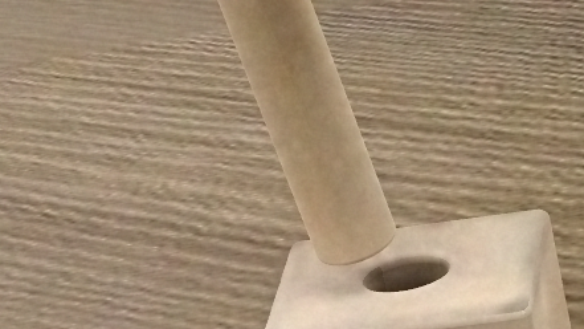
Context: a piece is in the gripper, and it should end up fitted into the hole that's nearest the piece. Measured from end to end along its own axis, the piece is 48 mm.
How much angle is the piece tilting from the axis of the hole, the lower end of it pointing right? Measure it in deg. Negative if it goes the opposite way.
8

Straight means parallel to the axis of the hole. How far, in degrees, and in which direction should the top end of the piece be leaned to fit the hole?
8° to the right

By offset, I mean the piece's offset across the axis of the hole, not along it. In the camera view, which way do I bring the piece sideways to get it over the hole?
To the right

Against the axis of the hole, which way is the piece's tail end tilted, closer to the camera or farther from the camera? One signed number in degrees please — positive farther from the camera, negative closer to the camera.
-6

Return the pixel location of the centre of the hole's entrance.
[405, 272]

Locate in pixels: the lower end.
[357, 244]

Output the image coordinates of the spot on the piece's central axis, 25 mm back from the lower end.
[283, 50]

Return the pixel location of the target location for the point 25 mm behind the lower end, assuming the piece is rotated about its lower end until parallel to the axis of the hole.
[311, 33]

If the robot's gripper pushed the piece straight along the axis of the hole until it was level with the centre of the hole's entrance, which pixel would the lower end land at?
[365, 282]
